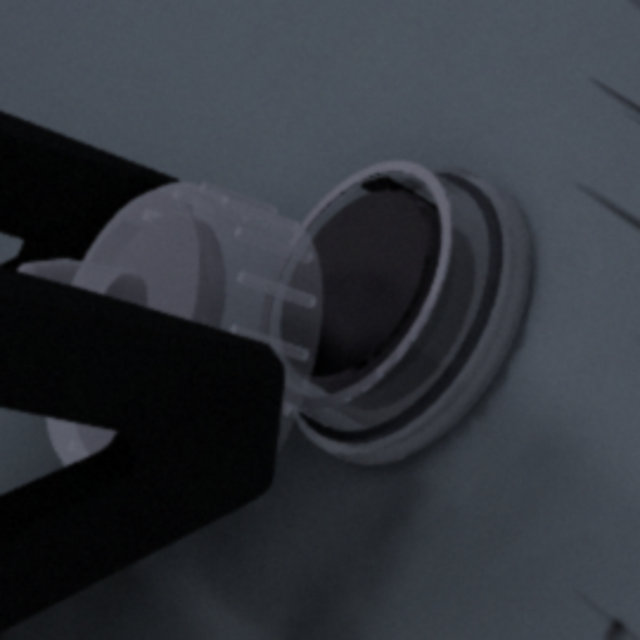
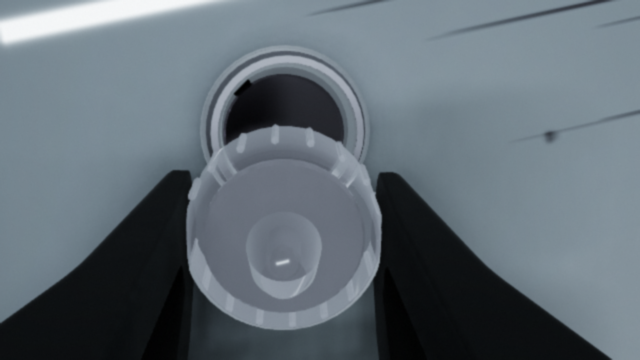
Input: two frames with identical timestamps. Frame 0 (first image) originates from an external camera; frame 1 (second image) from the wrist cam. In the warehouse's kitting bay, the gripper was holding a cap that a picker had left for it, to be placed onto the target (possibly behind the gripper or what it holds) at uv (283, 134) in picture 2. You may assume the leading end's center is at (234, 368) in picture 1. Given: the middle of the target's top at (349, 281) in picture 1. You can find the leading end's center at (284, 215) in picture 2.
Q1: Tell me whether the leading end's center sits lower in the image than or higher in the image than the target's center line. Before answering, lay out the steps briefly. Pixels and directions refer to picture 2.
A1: Leading end at (284, 215), target at (283, 134)
Gap along the axis ≈ 3.7 mm
Pushed straight on, it lands at (282, 212)
Its miss has a component of 77.6 px toward the bottom of the picture
Scale that way ≈ 5.95 px/mm
Offset = 77.6 / 5.95 = 13.0 mm
Answer: Lower
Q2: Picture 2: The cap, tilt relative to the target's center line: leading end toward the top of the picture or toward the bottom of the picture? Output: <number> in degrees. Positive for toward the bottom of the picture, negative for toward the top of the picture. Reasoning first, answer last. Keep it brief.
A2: Leading end at (284, 215)
20 mm back along its center line: (283, 267)
If it were straight, that would be at (292, 240)
The difference has a component of 27.0 px toward the bottom of the picture
At about 7.23 px/mm, that's 27.0 / 7.23 = 3.7 mm
Its rear end leans asin(3.7 / 20) = 11° that way, so its leading end points toward the top of the picture
Answer: -11
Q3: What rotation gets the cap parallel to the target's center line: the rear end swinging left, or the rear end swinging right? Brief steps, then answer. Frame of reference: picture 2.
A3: Leading end at (284, 215)
20 mm back along its center line: (283, 267)
If it were straight, that would be at (292, 240)
The difference has a component of 8.8 px left
At about 7.37 px/mm, that's 8.8 / 7.37 = 1.2 mm
Its rear end leans asin(1.2 / 20) = 3° that way, so its leading end points right
Answer: Right
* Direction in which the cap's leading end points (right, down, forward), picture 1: [0.84, 0.32, 0.43]
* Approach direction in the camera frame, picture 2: [-0.11, -0.12, 0.99]
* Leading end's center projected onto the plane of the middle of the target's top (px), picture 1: (262, 384)
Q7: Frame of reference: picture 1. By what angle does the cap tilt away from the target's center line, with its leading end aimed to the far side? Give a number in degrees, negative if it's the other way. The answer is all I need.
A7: -6
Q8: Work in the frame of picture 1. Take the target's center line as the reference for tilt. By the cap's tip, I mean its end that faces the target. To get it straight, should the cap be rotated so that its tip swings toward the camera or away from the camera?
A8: Away from the camera
